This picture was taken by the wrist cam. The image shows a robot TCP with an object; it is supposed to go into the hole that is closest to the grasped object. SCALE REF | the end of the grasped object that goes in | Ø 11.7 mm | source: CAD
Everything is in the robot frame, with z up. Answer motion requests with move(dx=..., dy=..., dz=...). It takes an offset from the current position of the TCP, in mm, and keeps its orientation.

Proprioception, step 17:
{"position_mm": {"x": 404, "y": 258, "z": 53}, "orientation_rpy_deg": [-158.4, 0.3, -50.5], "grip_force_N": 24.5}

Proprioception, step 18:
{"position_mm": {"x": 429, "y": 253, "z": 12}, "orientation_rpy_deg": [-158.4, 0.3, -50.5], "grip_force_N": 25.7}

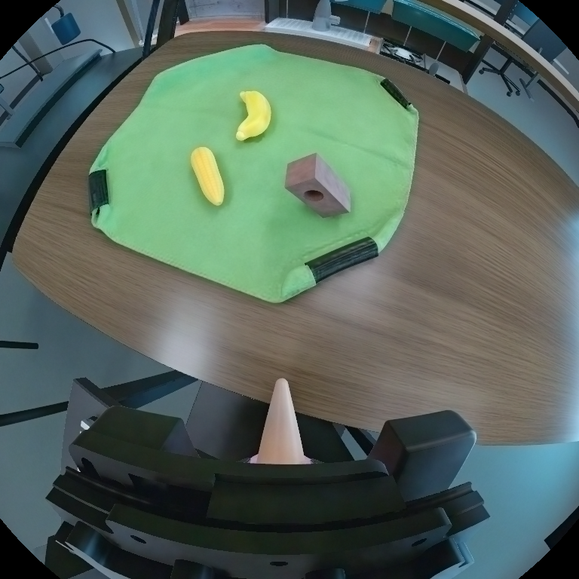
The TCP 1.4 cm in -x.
move(dx=-14, dy=0, dz=0)

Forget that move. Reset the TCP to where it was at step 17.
move(dx=-25, dy=5, dz=41)
